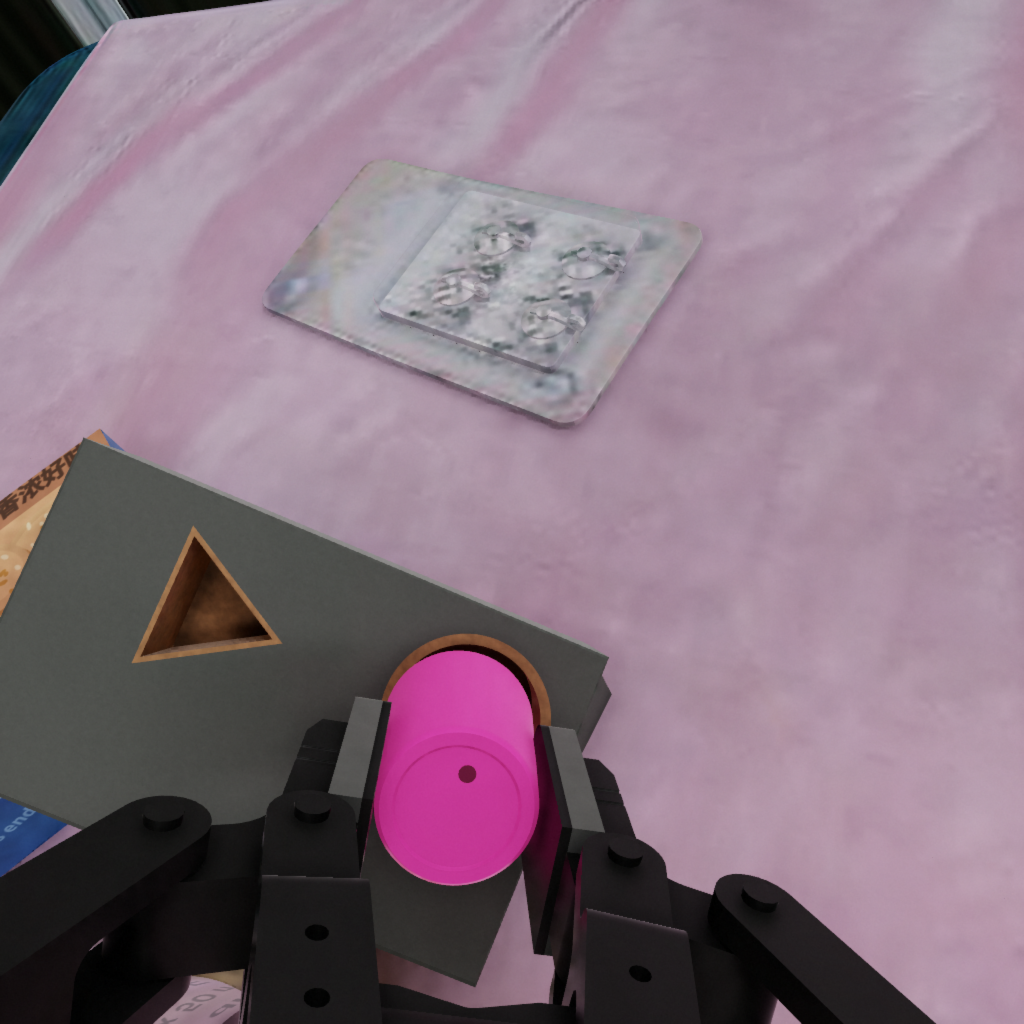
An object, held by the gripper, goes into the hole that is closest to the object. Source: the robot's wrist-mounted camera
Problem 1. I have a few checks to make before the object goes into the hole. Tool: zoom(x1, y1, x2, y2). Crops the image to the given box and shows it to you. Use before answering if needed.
zoom(270, 540, 590, 860)
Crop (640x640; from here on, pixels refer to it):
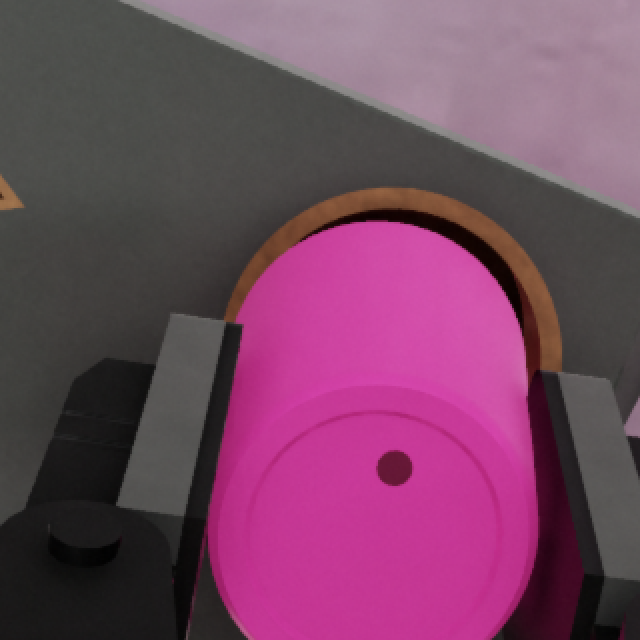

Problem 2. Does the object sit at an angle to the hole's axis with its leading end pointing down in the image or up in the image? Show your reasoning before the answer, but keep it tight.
Leading end at (376, 364)
30 mm back along its center line: (382, 466)
If it were straight, that would be at (378, 422)
The difference has a component of 45.0 px down in the image
At about 11.11 px/mm, that's 45.0 / 11.11 = 4.1 mm
Its rear end leans asin(4.1 / 30) = 8° that way, so its leading end points up in the image
Final answer: Up

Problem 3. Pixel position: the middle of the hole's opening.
(391, 358)

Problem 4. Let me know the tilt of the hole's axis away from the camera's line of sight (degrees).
10

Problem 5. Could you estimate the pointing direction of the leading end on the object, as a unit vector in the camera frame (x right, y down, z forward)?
[-0.08, -0.08, 0.99]

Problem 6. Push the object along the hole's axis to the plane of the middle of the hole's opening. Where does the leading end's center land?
(376, 356)
